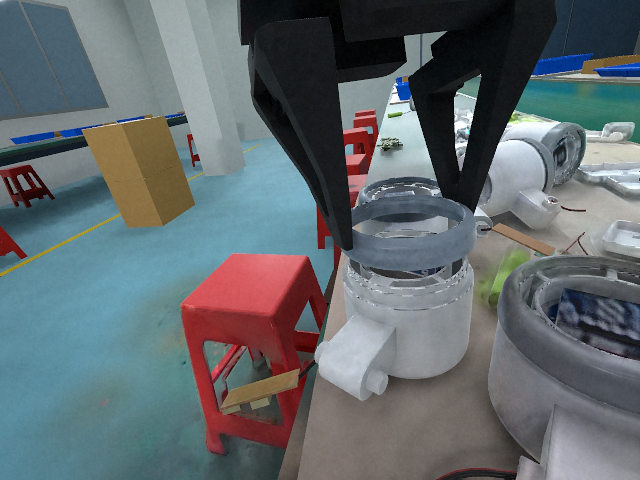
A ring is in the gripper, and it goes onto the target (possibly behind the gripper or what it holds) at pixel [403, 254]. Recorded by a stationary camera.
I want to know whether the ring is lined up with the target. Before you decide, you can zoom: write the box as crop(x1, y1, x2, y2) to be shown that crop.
crop(290, 150, 510, 370)
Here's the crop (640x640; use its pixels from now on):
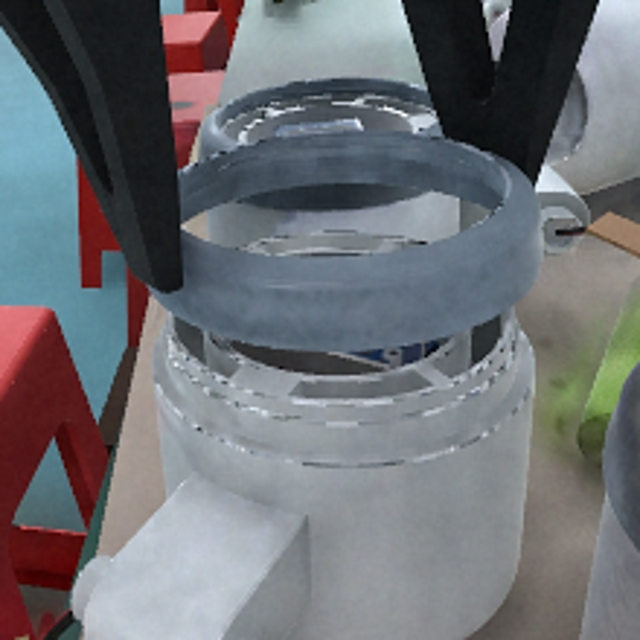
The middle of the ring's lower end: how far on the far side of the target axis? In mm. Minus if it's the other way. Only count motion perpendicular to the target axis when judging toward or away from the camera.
7
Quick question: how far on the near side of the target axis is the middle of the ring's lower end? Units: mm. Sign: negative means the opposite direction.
-7
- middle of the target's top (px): (331, 302)
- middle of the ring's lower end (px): (330, 251)
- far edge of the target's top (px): (330, 229)
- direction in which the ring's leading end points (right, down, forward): [0.15, 0.89, 0.43]
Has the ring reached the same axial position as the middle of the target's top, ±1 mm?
no
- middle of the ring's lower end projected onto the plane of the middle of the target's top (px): (331, 280)
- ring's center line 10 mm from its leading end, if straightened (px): (329, 193)
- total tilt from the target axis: 2°
